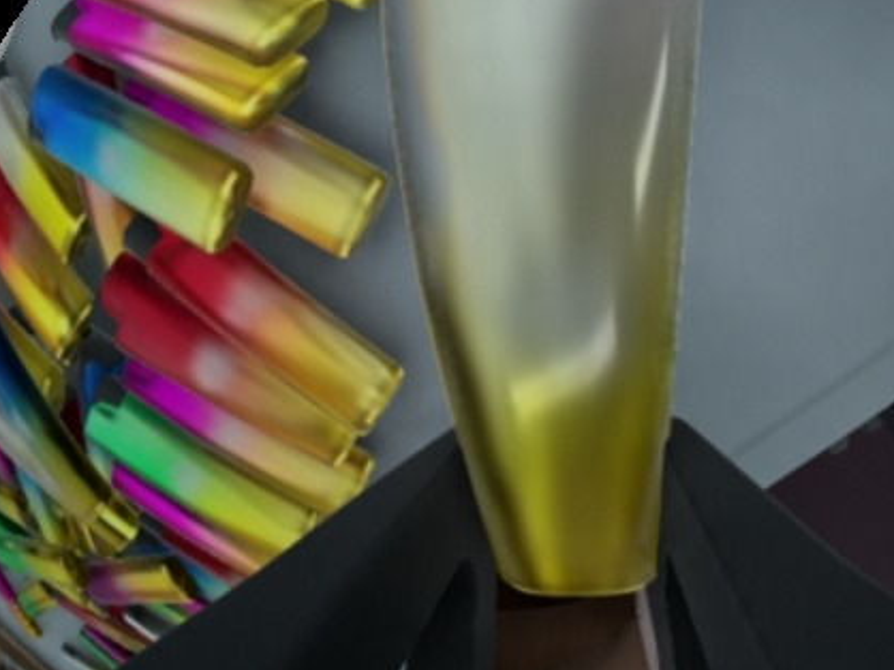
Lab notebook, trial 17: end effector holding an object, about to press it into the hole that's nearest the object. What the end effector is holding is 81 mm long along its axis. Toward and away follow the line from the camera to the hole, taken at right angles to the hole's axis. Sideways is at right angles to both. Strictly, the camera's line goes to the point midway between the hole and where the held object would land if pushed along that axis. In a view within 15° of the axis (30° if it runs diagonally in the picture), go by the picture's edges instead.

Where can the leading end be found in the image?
[580, 567]
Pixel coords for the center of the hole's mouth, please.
[522, 577]
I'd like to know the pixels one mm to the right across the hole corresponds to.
6.8
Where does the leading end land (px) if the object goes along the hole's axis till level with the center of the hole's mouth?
[585, 586]
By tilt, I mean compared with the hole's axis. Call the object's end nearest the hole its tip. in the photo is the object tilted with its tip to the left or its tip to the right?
left
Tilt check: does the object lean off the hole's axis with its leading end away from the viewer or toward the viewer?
away
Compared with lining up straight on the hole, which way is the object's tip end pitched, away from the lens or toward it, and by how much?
Away from the lens, 11°
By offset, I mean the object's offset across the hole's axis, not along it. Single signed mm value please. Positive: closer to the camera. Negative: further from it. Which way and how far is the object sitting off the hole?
6
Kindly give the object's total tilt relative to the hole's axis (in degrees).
12°
